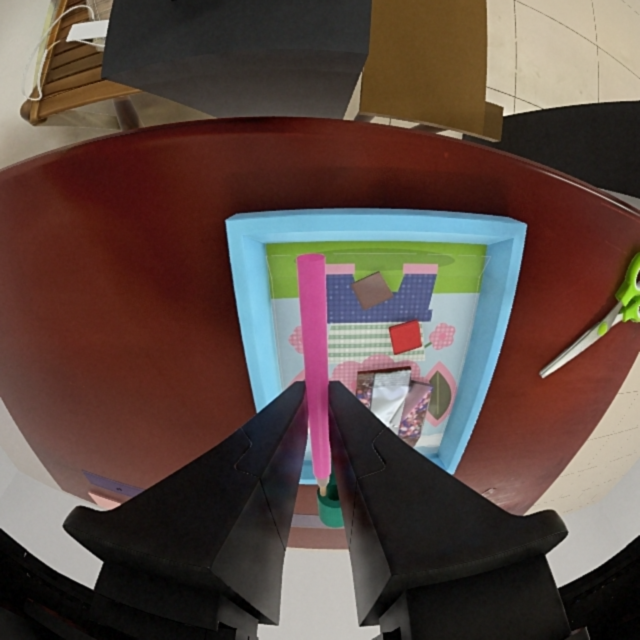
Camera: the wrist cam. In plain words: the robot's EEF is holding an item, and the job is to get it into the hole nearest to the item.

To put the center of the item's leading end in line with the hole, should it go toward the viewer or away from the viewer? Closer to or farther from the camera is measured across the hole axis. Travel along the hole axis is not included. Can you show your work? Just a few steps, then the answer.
Leading end at (323, 493), hole at (335, 492)
Gap along the axis ≈ 0.7 mm
Pushed straight in, it lands at (323, 494)
Its miss has a component of 1.7 px toward the viewer
Scale that way ≈ 1.78 px/mm
Offset = 1.7 / 1.78 = 1.0 mm
Answer: away
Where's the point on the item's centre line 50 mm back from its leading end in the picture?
(319, 422)
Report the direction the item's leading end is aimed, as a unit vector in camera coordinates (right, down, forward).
[0.04, 0.88, 0.47]
